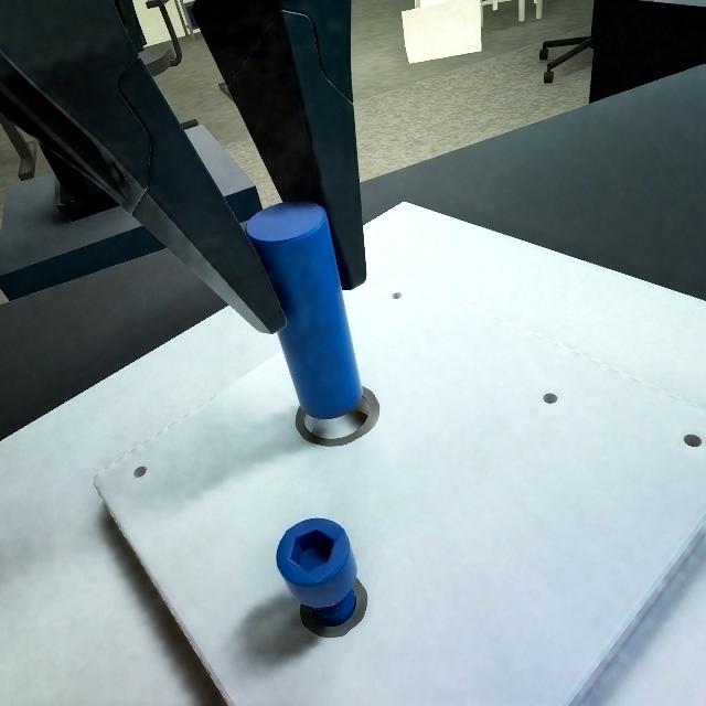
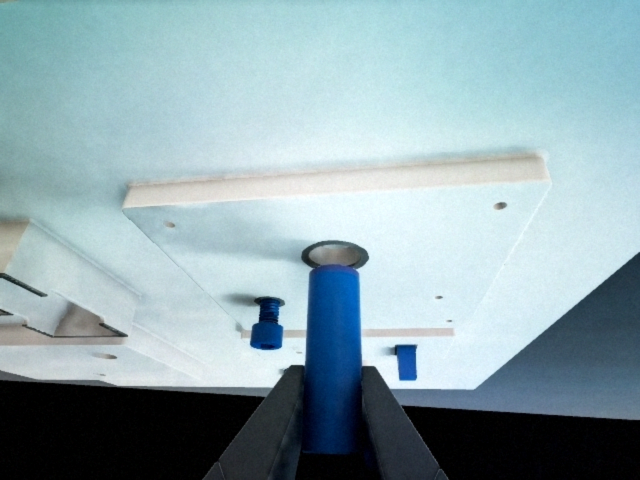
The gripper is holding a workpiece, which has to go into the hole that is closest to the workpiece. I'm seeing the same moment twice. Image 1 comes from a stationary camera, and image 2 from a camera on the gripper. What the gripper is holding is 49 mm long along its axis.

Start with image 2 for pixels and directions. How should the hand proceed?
It's lined up and straight, so slide it straight in.
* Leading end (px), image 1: (331, 396)
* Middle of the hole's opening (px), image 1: (336, 412)
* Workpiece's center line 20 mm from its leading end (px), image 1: (315, 335)
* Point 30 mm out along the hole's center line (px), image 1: (310, 321)
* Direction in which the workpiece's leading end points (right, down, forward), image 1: [0.15, 0.73, 0.67]
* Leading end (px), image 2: (334, 274)
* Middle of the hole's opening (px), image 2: (334, 257)
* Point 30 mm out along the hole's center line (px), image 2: (333, 350)
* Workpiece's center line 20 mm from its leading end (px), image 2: (333, 337)
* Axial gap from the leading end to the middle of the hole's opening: 6 mm
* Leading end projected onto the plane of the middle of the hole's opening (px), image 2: (334, 257)
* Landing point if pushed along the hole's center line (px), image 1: (335, 412)
